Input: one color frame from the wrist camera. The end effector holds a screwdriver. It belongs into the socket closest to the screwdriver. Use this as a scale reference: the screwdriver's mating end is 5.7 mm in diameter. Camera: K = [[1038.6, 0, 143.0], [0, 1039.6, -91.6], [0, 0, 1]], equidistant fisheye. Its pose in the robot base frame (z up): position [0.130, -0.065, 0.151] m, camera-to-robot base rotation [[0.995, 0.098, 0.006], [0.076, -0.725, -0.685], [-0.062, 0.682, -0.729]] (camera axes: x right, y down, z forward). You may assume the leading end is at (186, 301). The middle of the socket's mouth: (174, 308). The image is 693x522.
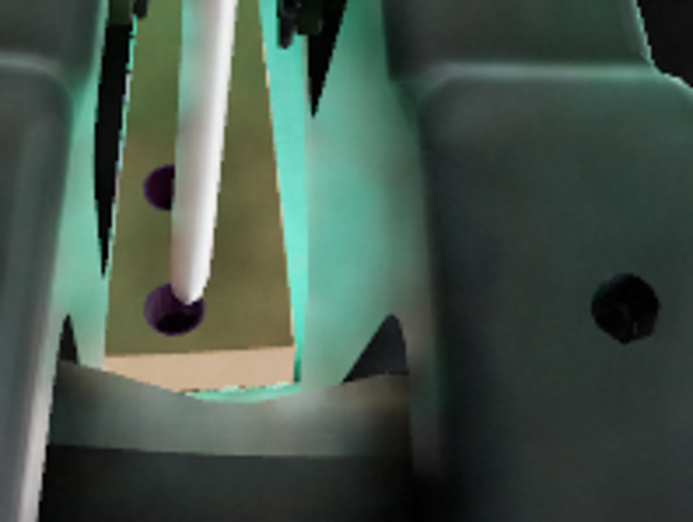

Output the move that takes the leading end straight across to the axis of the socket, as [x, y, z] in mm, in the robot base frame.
[-2.0, -0.3, 0.0]

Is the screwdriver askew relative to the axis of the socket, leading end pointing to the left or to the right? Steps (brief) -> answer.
Leading end at (186, 301)
50 mm back along its center line: (205, 82)
If it were straight, that would be at (164, 114)
The difference has a component of 45.8 px to the right
At about 8.6 px/mm, that's 45.8 / 8.6 = 5.3 mm
Its tail end leans asin(5.3 / 50) = 6° that way, so its leading end points to the left
So: Left

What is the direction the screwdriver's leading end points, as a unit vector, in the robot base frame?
[0.07, -0.99, 0.10]

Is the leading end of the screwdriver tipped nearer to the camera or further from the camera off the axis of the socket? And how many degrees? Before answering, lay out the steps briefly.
Leading end at (186, 301)
50 mm back along its center line: (205, 82)
If it were straight, that would be at (164, 114)
The difference has a component of 27.9 px further from the camera
At about 6.86 px/mm, that's 27.9 / 6.86 = 4.1 mm
Its tail end leans asin(4.1 / 50) = 5° that way, so its leading end points nearer to the camera
So: Nearer, 5°

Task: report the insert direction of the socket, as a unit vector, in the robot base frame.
[0.16, -0.99, 0.00]

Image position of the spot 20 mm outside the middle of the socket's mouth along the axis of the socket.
(166, 249)

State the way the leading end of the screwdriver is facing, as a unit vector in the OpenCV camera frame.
[-0.01, 0.79, 0.61]

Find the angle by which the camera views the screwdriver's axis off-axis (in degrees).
31°

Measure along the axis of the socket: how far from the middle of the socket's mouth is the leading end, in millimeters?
2.7 mm

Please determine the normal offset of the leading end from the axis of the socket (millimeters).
2.0 mm
